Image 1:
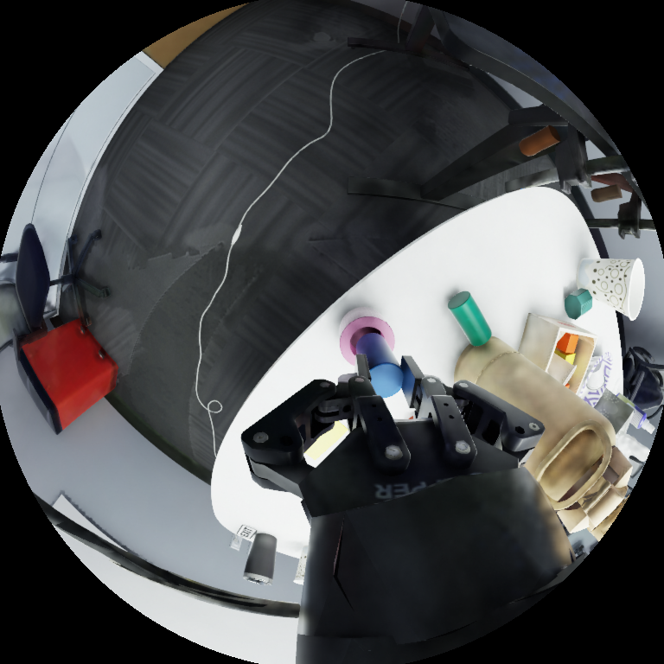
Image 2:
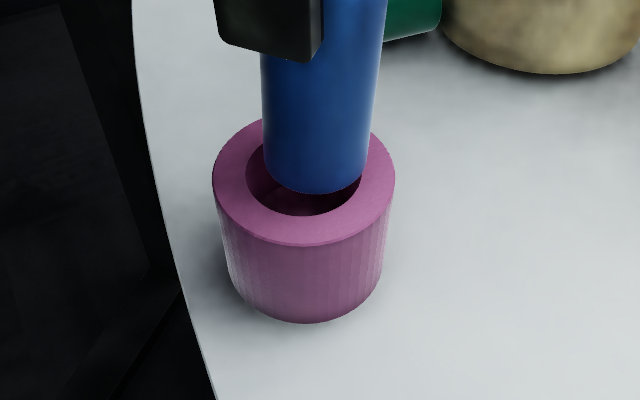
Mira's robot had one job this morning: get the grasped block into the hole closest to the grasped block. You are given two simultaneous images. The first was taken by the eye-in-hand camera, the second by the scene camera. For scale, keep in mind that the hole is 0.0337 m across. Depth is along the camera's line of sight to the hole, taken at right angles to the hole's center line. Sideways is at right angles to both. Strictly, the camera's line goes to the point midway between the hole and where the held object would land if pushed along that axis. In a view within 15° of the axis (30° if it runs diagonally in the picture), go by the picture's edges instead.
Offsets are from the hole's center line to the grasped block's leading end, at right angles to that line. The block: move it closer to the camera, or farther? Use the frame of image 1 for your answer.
Closer
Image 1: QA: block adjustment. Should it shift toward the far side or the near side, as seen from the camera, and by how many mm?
Near side, 3.3 mm
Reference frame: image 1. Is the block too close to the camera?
No.
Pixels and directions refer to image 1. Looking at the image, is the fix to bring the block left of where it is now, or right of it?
The fix is to bring it left.
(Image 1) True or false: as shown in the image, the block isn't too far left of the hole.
True
